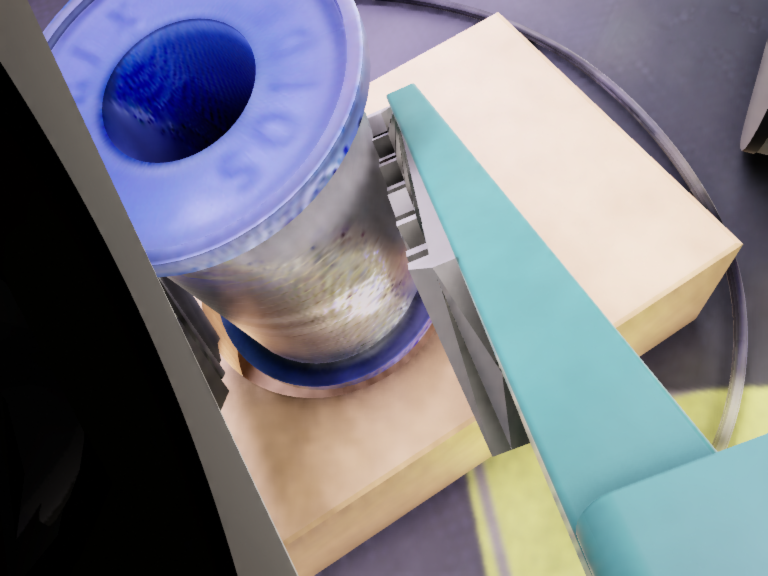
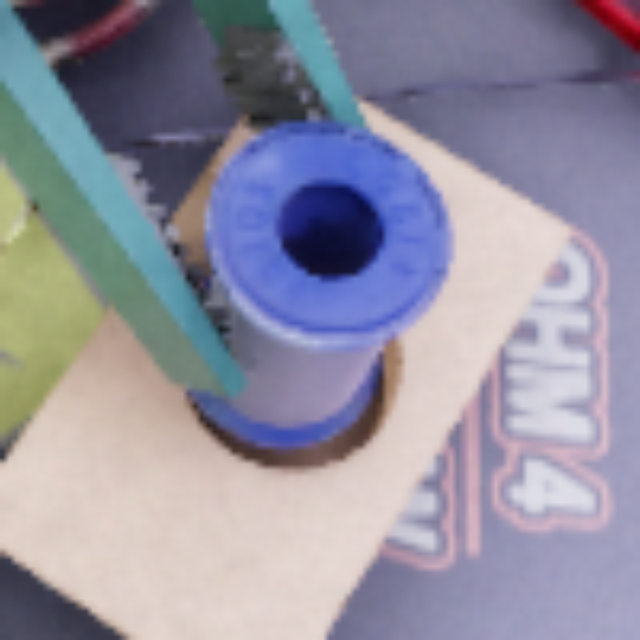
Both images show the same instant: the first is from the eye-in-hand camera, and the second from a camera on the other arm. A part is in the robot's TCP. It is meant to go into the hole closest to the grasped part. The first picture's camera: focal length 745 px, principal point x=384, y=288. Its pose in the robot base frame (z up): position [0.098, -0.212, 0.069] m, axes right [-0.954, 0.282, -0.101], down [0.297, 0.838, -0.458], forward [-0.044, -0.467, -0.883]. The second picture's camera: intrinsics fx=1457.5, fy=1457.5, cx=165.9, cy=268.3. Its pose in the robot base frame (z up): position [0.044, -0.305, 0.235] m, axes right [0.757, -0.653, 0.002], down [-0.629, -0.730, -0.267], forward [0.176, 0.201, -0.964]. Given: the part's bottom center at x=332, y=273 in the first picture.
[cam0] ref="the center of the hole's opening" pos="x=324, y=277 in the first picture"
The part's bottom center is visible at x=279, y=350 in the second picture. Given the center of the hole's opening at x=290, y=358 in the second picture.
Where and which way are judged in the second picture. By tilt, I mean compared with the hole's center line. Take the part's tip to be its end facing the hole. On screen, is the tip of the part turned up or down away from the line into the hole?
down

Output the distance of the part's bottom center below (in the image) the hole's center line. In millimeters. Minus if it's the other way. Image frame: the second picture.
-0.7

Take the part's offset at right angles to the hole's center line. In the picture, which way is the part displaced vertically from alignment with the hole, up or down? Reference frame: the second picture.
Up

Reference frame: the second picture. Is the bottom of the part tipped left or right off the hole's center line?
Left

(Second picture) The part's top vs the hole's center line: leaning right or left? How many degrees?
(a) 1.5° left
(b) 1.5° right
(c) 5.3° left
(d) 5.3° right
d

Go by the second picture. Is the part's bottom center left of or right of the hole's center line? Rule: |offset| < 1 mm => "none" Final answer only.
Left

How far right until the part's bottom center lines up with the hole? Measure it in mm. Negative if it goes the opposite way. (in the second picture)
2.6
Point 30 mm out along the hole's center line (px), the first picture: x=287, y=174
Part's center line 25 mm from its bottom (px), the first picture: x=275, y=204
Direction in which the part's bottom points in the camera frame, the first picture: [0.25, 0.35, 0.90]
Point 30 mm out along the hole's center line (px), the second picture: x=305, y=323
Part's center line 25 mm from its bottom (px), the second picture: x=302, y=299
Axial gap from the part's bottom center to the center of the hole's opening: 4.4 mm
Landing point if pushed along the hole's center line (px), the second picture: x=277, y=355
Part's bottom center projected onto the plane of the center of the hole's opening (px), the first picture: x=336, y=285

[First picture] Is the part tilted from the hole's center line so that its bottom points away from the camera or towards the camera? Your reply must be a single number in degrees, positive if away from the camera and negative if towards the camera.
2.8

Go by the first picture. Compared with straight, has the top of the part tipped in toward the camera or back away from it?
It has tipped 2.8 degrees in toward the camera.
